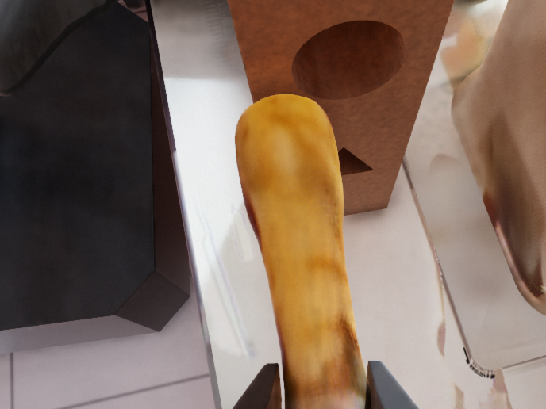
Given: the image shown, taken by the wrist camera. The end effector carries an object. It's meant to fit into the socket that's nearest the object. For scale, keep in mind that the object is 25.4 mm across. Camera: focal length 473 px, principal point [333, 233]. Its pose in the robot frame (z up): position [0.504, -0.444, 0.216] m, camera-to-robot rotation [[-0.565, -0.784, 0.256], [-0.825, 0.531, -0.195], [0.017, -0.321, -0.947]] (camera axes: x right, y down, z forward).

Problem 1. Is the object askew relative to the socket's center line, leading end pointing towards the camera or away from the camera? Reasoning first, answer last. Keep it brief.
Leading end at [279, 107]
50 mm back along its center line: [310, 295]
If it were straight, that would be at [312, 293]
The difference has a component of 2.8 px away from the camera
At about 0.96 px/mm, that's 2.8 / 0.96 = 2.9 mm
Its tail end leans asin(2.9 / 50) = 3° that way, so its leading end points towards the camera
Final answer: towards
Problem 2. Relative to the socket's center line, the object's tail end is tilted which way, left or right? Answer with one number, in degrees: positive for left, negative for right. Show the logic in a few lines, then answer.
Leading end at [279, 107]
50 mm back along its center line: [310, 295]
If it were straight, that would be at [312, 293]
The difference has a component of 3.5 px left
At about 4.32 px/mm, that's 3.5 / 4.32 = 0.8 mm
Its tail end leans asin(0.8 / 50) = 1° that way, so its leading end points right
Final answer: 1
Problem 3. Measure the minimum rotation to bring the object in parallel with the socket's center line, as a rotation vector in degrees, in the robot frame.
[1, 3, 1]
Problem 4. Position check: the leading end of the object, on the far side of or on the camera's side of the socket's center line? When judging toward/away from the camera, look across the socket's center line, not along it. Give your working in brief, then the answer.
Leading end at [279, 107], socket at [349, 64]
Gap along the axis ≈ 7.2 mm
Pushed straight in, it lands at [275, 84]
Its miss has a component of 3.7 px away from the camera
Scale that way ≈ 2.4 px/mm
Offset = 3.7 / 2.4 = 1.5 mm
Final answer: far side
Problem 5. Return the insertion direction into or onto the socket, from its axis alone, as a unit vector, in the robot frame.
[0.92, -0.40, 0.00]
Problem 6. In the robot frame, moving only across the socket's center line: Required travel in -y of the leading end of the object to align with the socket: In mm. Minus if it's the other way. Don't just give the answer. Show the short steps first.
Move right ≈ 20.1 mm, along [-0.40, -0.91, 0.10]
Move away from the camera ≈ -1.6 mm, along [-0.04, -0.10, -0.99]
y: 20.1 × -0.91 + -1.6 × -0.1 = -18.1 mm
Final answer: 18.1
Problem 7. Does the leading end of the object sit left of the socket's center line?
yes
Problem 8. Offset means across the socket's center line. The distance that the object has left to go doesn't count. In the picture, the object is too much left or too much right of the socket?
Too much left
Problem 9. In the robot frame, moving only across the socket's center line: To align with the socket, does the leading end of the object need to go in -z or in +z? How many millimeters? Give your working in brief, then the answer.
Move right ≈ 20.1 mm, along [-0.40, -0.91, 0.10]
Move away from the camera ≈ -1.6 mm, along [-0.04, -0.10, -0.99]
z: 20.1 × 0.1 + -1.6 × -0.99 = 3.6 mm
Final answer: +z, 3.6 mm
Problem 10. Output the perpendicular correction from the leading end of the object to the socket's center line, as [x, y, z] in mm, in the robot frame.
[-8.0, -18.2, 3.7]
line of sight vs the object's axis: 59 degrees
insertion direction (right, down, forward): [-0.19, -0.93, 0.31]
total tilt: 4 degrees
